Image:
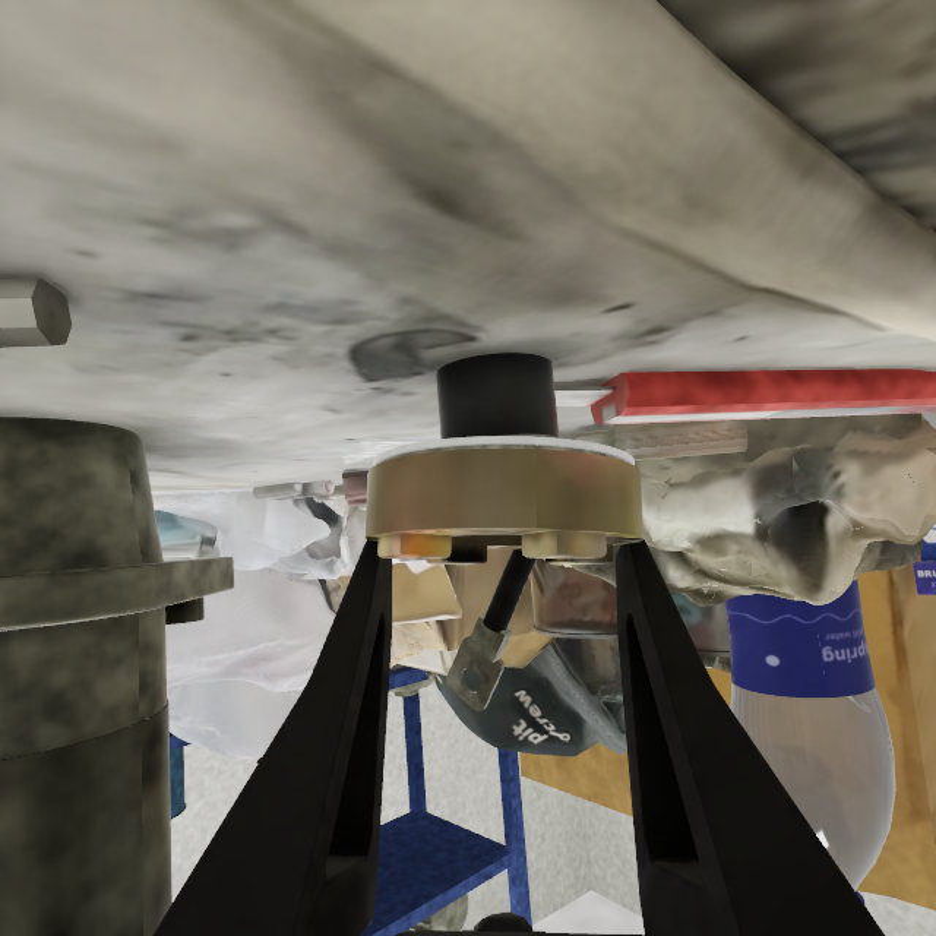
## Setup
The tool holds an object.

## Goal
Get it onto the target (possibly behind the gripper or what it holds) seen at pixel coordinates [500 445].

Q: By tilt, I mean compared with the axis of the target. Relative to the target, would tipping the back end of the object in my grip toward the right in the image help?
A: Yes
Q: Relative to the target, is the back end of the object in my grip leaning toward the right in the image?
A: No
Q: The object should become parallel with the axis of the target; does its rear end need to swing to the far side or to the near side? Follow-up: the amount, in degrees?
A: 5° to the far side
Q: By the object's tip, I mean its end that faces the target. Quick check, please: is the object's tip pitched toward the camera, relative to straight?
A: No
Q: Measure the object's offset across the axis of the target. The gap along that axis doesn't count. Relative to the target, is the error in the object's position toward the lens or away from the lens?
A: Toward the lens
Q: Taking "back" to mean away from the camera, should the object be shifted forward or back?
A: back
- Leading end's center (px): (502, 466)
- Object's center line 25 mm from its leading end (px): (502, 592)
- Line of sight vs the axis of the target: 82°
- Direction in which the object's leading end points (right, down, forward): [0.01, -0.98, 0.19]
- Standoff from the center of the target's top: 6.0 mm
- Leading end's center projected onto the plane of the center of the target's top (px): (500, 437)
